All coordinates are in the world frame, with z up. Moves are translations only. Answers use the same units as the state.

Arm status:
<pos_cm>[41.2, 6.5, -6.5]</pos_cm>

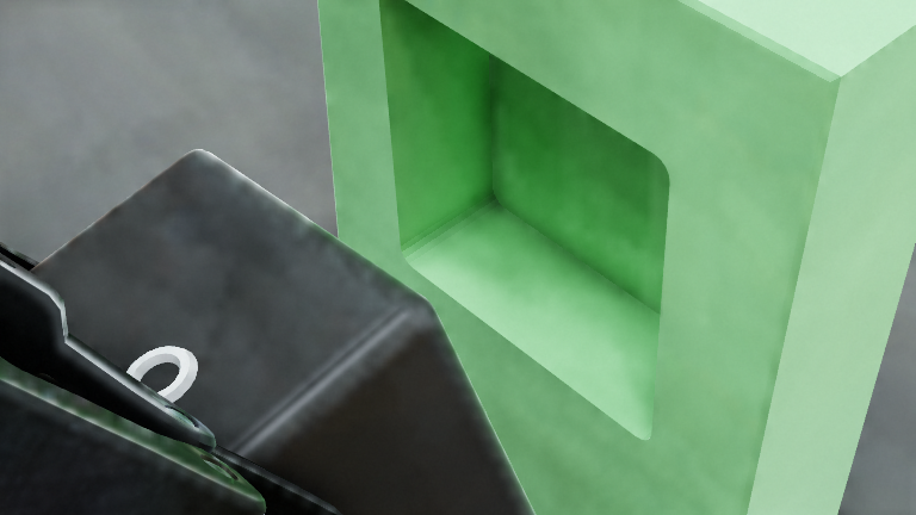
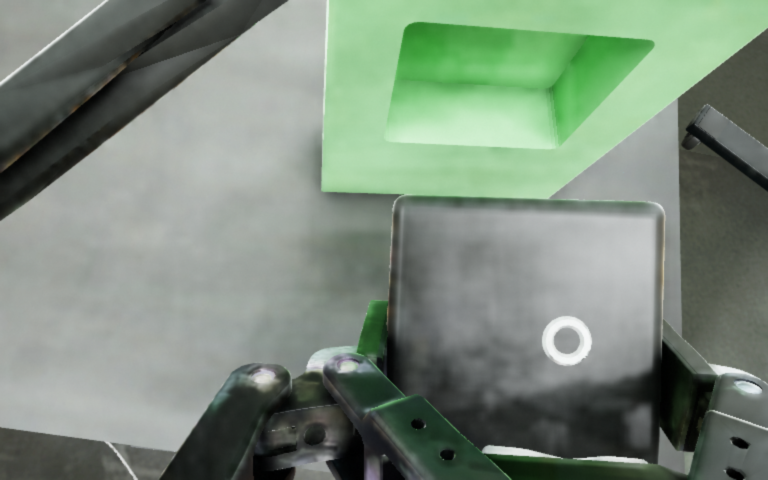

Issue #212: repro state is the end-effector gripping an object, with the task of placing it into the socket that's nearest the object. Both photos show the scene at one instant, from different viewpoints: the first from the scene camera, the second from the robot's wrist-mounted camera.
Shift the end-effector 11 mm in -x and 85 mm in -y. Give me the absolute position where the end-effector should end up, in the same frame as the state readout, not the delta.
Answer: [40.1, -2.0, -6.5]
